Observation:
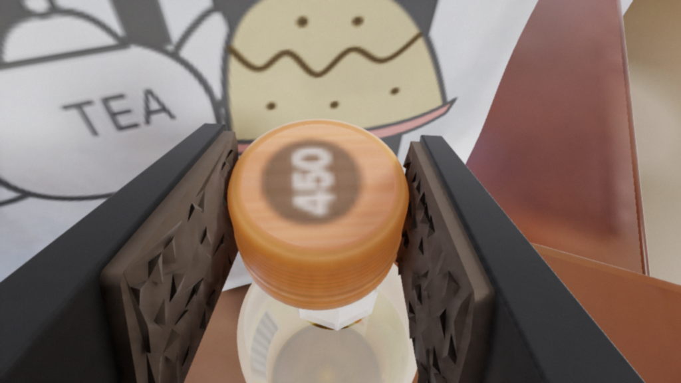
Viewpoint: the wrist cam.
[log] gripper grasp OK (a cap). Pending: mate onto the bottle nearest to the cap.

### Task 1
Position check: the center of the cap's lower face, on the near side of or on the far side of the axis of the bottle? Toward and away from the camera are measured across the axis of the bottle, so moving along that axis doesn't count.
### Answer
Near side

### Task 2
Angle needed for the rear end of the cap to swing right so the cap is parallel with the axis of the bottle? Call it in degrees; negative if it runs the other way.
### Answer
0

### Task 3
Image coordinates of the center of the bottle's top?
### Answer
(335, 258)

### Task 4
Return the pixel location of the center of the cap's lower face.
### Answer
(319, 234)

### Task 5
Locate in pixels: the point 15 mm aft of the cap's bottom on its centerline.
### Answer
(318, 192)

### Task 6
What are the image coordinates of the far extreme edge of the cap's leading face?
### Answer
(322, 172)

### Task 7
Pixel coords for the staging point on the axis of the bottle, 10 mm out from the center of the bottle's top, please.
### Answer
(336, 239)

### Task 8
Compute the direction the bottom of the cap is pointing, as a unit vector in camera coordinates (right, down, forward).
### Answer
[-0.04, 0.57, 0.82]

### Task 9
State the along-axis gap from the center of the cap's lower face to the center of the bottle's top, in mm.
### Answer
20 mm

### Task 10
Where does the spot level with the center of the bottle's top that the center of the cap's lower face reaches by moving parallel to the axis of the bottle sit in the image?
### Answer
(319, 274)
